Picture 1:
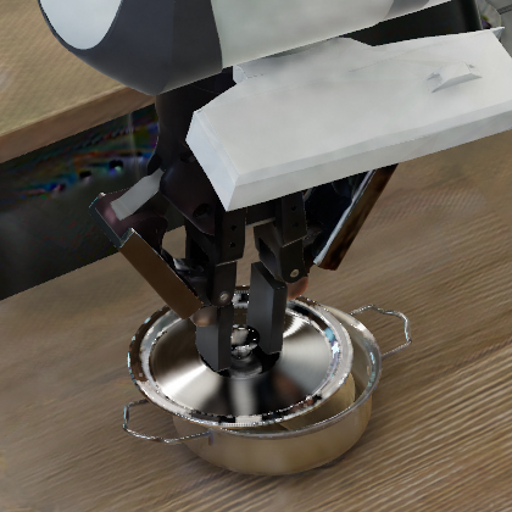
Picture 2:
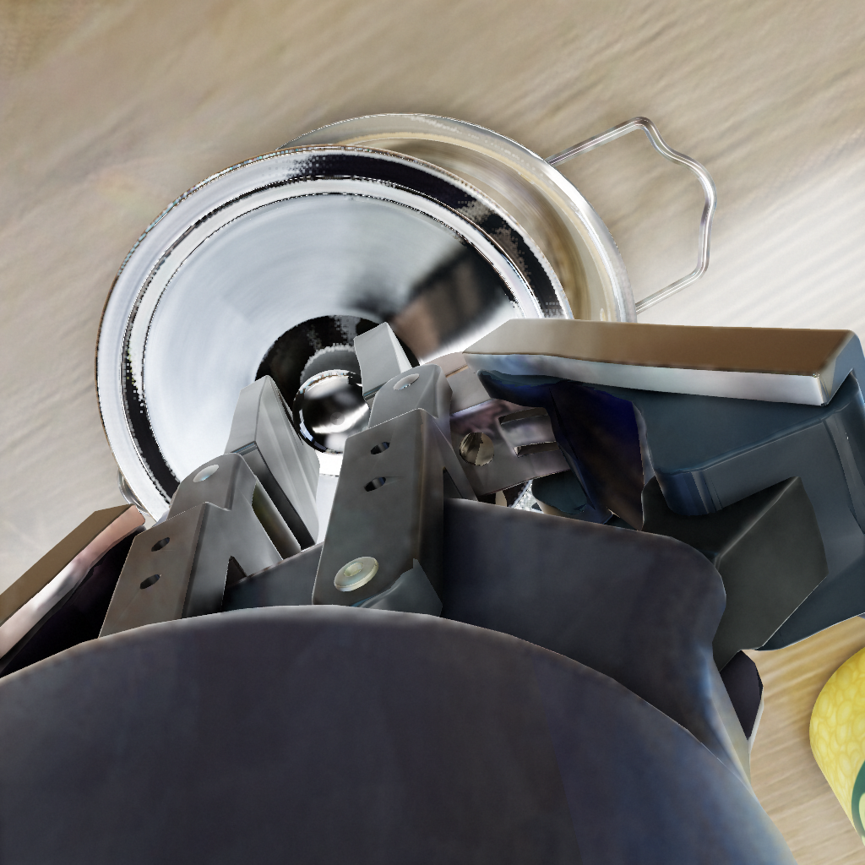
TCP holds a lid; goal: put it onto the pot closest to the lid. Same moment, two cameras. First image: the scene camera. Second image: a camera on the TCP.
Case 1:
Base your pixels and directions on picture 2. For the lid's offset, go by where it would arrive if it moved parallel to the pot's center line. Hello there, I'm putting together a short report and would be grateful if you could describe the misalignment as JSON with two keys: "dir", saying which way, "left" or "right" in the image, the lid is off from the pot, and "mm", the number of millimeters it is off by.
{"dir": "left", "mm": 12.1}

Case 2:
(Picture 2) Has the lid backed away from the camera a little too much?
Yes

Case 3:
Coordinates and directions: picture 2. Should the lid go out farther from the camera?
No

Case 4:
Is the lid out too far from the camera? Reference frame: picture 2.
Yes
